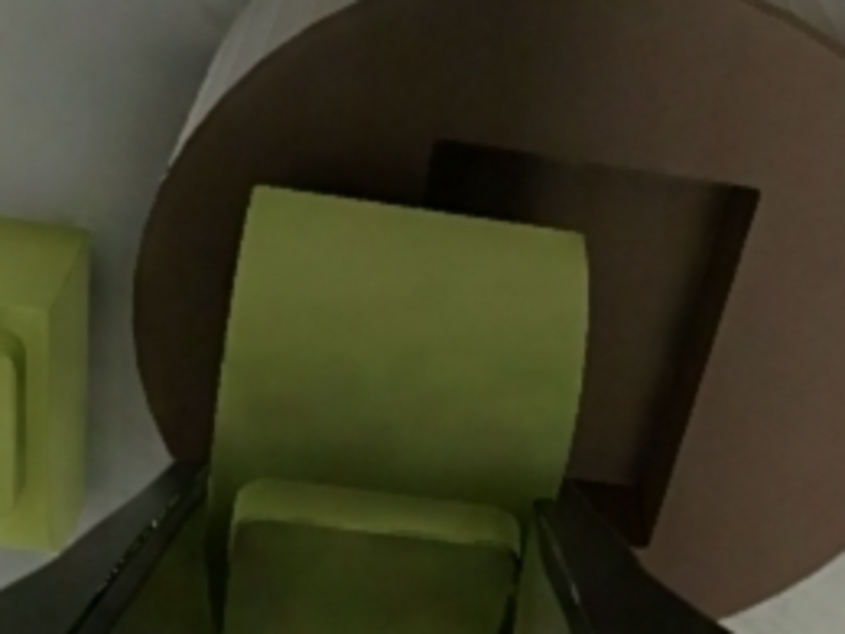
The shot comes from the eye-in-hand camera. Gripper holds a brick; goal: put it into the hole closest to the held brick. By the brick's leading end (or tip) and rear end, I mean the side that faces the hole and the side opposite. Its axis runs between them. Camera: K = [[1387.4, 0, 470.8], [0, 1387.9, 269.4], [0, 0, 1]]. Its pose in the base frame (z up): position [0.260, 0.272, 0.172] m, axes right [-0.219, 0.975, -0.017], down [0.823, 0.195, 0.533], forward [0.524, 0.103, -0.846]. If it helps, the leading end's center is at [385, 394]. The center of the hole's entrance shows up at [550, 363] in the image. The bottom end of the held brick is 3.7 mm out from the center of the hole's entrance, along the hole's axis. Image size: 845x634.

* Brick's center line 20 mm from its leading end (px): [375, 537]

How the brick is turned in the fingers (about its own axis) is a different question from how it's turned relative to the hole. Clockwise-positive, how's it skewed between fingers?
+9°

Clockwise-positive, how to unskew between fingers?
-9°

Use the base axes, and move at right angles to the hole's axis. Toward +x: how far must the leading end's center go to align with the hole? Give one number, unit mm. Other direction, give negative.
-5
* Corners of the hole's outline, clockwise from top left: [433, 137], [762, 188], [647, 549], [370, 512]
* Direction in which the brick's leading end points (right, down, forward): [0.00, -0.60, 0.80]
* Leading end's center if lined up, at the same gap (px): [552, 384]

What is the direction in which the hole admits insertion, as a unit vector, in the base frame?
[0.00, 0.00, -1.00]

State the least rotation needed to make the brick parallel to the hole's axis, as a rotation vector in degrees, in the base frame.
[2, -4, 0]

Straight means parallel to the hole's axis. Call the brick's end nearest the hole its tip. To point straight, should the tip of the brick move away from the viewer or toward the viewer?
away

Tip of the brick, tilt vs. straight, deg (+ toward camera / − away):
4°
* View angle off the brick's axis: 42 deg

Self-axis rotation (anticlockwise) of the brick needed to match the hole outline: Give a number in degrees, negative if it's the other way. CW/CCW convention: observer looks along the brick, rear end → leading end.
1

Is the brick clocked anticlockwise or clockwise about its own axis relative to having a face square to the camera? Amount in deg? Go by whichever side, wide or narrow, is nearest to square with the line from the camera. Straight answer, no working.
Clockwise, 5 deg
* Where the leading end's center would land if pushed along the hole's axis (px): [387, 372]

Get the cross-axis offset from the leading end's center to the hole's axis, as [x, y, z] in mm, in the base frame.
[-5.3, 16.7, 0.0]

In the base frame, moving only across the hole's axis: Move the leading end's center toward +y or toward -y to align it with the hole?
+y

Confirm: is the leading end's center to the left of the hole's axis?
Yes

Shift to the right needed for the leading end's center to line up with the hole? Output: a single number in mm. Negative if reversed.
17

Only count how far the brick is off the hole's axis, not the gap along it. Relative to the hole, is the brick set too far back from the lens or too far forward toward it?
Too far back from the lens, 2 mm.

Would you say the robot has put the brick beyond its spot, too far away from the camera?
Yes
